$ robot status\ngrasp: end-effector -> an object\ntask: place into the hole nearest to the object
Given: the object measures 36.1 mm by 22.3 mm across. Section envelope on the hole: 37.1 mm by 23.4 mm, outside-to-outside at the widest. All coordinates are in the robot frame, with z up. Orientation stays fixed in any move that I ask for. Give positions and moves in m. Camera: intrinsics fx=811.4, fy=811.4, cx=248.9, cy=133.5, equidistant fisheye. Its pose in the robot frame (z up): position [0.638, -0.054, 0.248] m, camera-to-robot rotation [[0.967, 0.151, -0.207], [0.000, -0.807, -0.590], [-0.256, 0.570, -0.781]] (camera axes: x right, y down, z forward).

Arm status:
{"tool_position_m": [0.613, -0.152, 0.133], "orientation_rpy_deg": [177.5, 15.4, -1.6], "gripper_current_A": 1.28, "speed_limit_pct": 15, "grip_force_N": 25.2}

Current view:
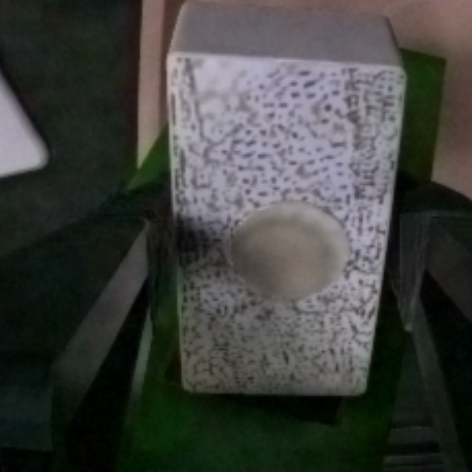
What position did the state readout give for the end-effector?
[0.613, -0.152, 0.133]

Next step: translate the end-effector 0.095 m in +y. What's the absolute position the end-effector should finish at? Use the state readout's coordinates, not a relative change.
[0.613, -0.057, 0.133]

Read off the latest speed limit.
15%
